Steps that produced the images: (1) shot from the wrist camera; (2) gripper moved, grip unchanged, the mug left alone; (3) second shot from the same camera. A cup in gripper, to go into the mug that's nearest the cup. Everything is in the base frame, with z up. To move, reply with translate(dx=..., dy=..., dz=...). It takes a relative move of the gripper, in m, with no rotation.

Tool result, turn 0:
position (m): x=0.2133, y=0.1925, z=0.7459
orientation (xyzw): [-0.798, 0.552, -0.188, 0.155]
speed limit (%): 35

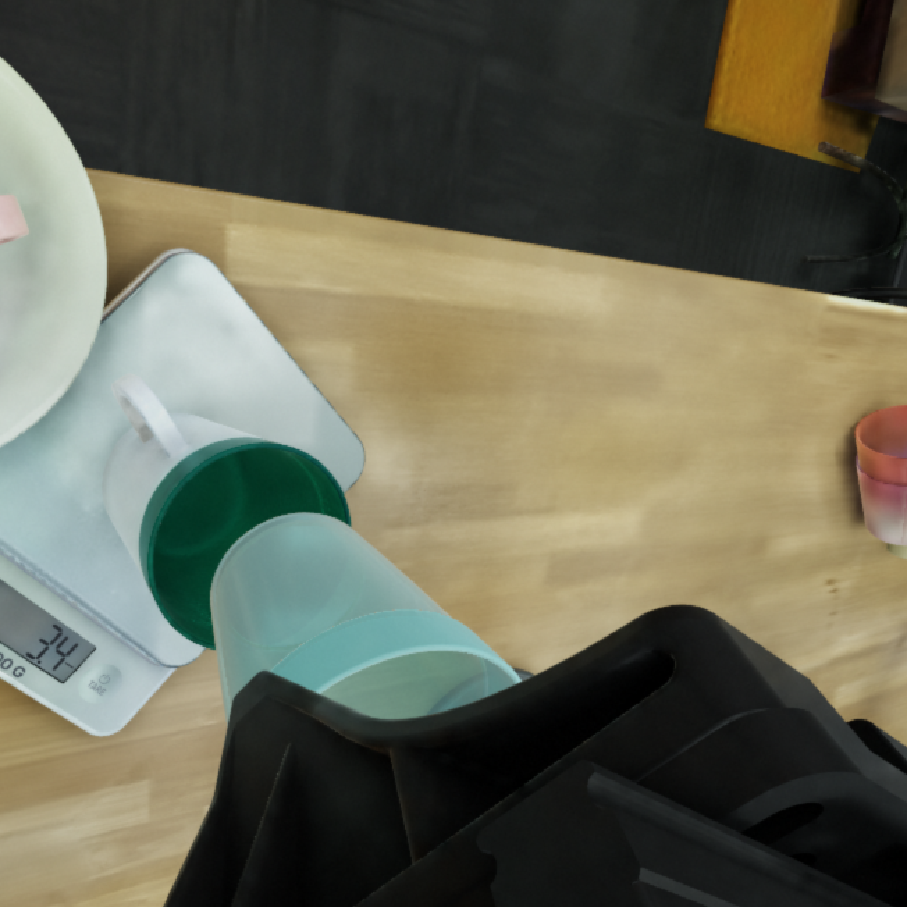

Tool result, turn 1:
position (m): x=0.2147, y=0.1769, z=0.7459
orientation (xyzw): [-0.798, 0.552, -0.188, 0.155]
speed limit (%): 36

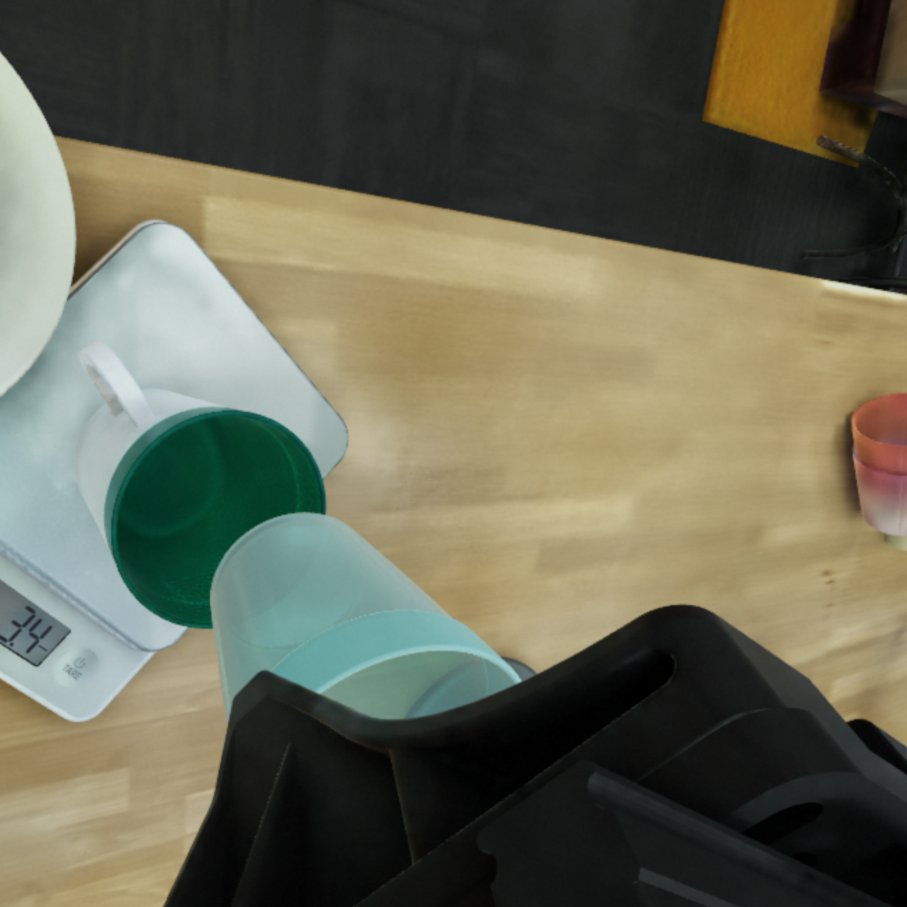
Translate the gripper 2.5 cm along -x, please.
translate(dx=-0.0250, dy=0.0000, dz=0.0000)
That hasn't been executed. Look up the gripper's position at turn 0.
x=0.2133, y=0.1925, z=0.7459
